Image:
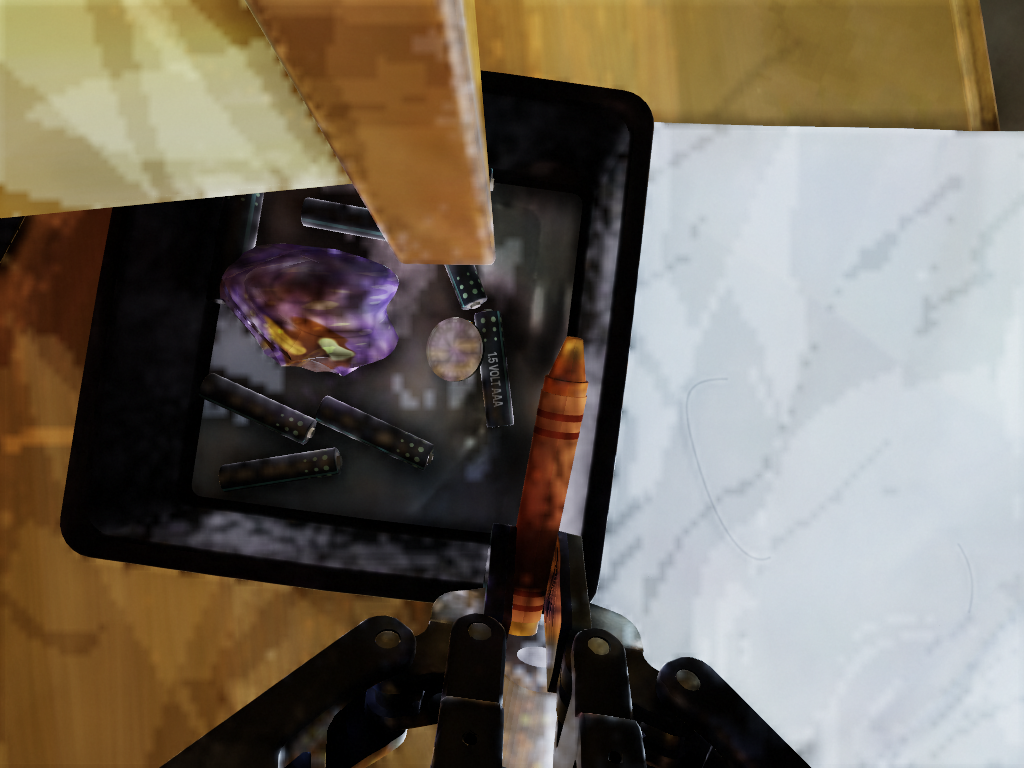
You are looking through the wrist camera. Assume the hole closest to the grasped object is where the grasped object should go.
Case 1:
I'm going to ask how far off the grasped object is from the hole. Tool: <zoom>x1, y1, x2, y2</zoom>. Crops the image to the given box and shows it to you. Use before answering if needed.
<zoom>380, 490, 610, 720</zoom>
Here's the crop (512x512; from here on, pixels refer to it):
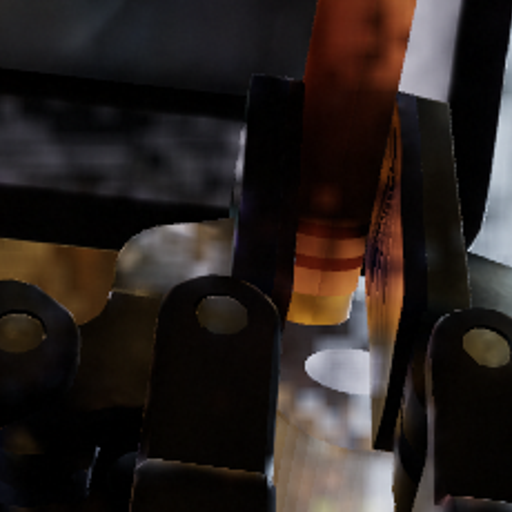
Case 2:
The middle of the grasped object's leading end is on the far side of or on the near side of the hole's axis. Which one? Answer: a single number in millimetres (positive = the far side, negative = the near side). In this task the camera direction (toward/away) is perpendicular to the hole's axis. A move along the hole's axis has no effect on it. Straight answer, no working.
-5
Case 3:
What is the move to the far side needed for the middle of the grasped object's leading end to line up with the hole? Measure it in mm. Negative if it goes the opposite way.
5
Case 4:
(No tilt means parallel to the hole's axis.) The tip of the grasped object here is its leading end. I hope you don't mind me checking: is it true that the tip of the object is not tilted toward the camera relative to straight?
No
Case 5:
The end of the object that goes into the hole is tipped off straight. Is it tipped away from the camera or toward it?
toward
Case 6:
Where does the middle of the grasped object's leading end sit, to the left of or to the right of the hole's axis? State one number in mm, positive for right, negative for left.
-8
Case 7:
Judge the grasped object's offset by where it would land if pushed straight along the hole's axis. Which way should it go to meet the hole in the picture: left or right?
Right
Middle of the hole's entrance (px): [355, 371]
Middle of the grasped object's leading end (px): [305, 312]
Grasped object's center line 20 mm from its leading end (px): [331, 183]
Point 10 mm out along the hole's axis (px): [366, 316]
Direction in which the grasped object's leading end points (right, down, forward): [-0.16, 0.92, 0.35]
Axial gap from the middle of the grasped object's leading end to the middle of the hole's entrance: 13 mm
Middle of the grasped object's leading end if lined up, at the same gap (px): [370, 299]
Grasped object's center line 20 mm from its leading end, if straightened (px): [328, 193]
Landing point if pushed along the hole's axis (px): [292, 385]
